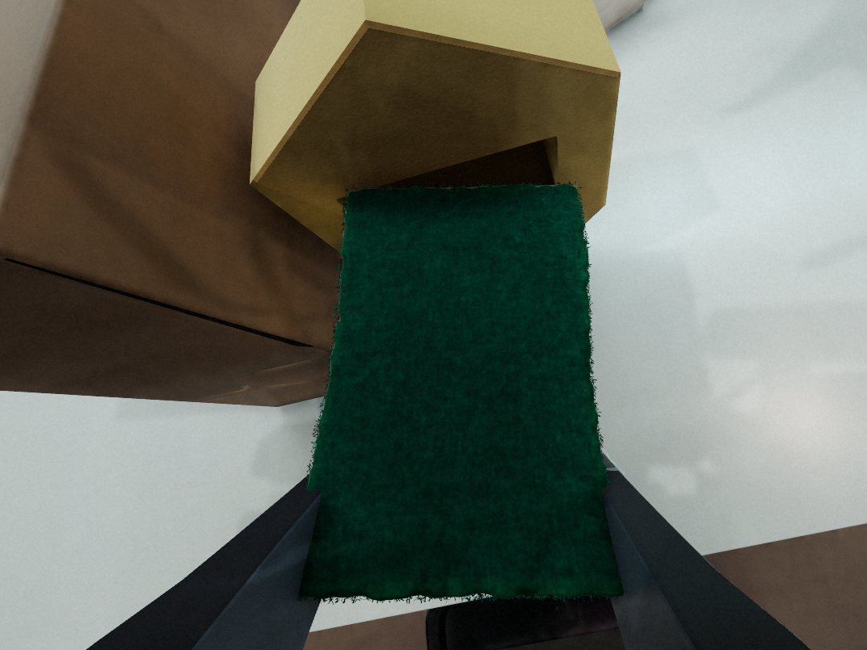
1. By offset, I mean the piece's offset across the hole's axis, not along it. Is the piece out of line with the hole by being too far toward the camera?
Yes
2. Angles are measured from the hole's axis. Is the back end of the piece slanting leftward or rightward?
It slants leftward.
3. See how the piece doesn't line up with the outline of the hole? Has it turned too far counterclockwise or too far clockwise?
clockwise
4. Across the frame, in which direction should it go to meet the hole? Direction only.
left
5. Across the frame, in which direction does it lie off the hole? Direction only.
right
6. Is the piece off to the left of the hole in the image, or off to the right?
It's off to the right.
